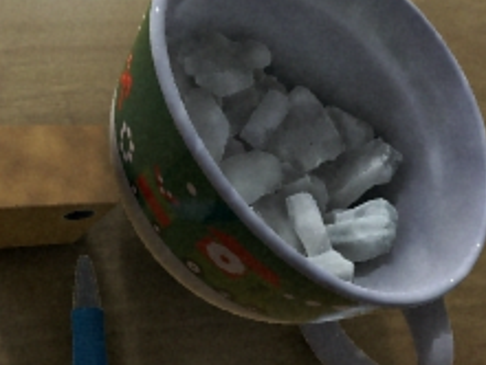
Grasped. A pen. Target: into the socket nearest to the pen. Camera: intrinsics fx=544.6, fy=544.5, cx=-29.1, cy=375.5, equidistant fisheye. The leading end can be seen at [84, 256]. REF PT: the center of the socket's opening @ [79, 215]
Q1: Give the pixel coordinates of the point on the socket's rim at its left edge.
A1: [63, 217]

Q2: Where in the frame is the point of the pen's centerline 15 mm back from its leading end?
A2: [86, 303]

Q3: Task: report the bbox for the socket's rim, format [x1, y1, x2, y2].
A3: [63, 210, 95, 219]

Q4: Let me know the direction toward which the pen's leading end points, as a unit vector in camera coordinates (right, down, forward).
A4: [-0.02, -1.00, 0.03]

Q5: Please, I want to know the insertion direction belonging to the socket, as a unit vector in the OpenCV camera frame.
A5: [-0.12, -0.99, 0.01]

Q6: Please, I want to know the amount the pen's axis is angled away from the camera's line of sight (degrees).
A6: 76

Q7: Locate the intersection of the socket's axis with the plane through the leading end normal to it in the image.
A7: [85, 251]

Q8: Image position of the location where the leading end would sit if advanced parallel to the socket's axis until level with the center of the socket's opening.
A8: [78, 221]

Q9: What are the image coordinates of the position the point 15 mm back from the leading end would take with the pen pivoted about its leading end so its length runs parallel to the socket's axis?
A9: [91, 303]

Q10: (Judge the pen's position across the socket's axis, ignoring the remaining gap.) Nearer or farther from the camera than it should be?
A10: farther

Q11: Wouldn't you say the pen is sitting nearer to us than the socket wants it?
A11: No

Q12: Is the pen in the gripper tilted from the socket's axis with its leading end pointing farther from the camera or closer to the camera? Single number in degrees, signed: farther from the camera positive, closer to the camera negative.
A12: 2
